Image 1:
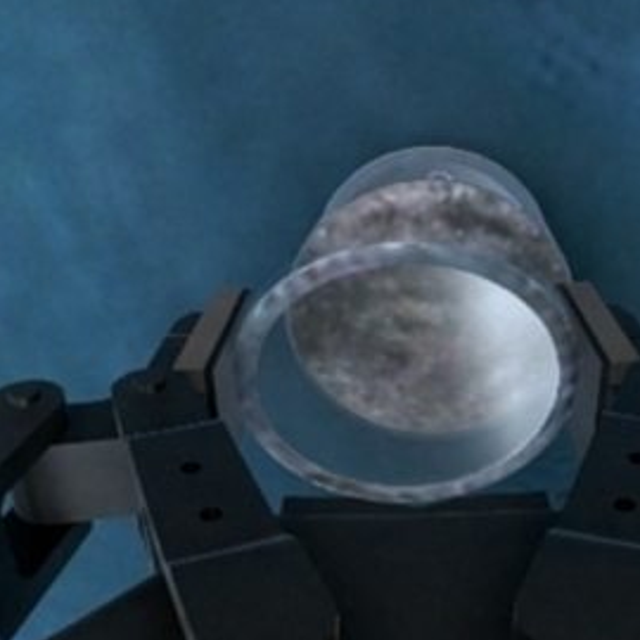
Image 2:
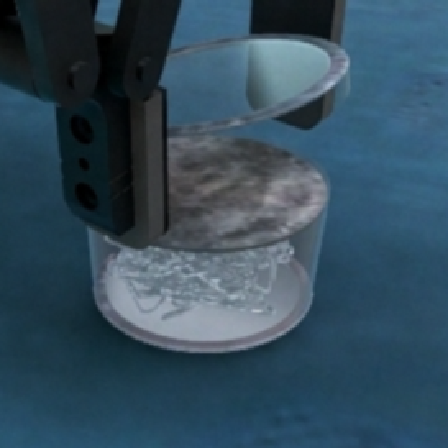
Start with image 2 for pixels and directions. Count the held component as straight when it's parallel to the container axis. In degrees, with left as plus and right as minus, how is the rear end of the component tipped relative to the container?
+11°
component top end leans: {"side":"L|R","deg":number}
{"side":"L","deg":11}
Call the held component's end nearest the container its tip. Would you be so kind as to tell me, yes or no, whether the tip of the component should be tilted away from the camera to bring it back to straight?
Yes
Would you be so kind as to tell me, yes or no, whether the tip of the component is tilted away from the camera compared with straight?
No
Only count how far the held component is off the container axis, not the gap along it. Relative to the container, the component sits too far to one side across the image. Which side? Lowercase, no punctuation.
right
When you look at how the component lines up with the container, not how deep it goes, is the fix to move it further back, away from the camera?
No
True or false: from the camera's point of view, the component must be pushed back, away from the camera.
False
